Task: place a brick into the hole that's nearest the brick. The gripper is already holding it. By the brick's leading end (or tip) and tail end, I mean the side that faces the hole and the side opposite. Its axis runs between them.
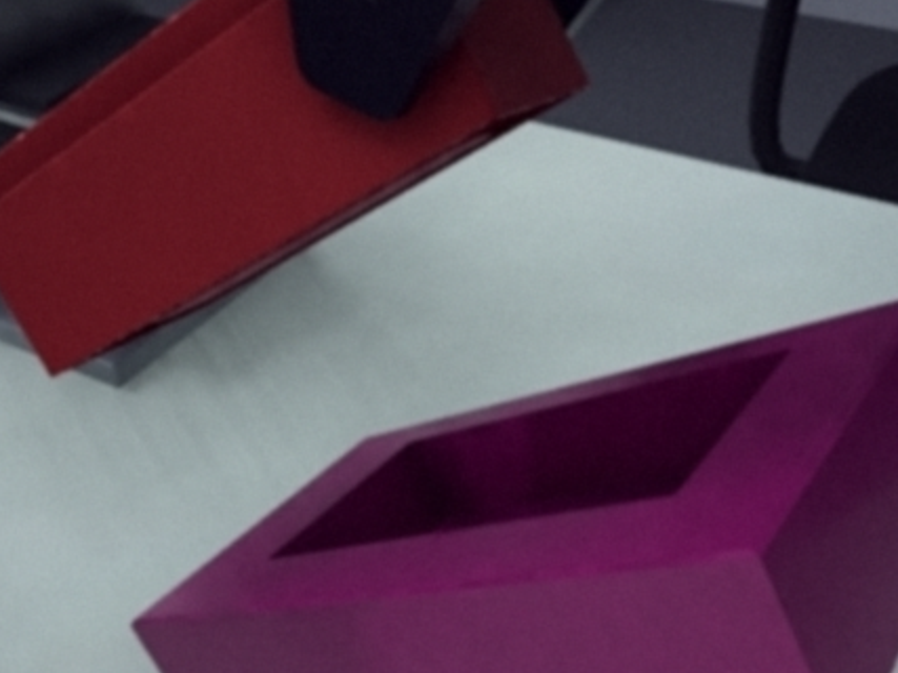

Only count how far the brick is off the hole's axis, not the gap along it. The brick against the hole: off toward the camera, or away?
toward the camera

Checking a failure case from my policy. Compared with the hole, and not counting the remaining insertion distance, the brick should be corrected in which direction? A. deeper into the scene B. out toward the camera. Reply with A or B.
A
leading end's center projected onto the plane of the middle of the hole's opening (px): [454, 497]

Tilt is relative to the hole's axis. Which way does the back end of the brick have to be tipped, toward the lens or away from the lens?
Toward the lens

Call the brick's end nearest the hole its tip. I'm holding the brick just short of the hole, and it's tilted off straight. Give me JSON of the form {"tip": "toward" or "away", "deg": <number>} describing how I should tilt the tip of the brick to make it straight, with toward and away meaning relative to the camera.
{"tip": "away", "deg": 5}

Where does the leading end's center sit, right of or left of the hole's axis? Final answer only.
left
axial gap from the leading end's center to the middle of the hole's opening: 35.4 mm

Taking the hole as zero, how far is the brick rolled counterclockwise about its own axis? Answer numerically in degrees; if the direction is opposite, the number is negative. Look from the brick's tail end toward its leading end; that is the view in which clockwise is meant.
15
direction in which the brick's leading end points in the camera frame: [0.46, 0.86, 0.20]
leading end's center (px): [317, 234]

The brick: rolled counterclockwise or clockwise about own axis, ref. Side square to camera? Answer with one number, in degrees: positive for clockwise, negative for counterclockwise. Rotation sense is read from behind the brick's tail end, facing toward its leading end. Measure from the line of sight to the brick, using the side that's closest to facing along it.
31

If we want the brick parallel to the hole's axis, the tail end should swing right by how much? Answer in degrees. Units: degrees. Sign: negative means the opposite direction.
1
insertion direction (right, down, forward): [0.43, 0.86, 0.28]
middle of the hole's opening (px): [510, 461]
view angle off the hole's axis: 73°
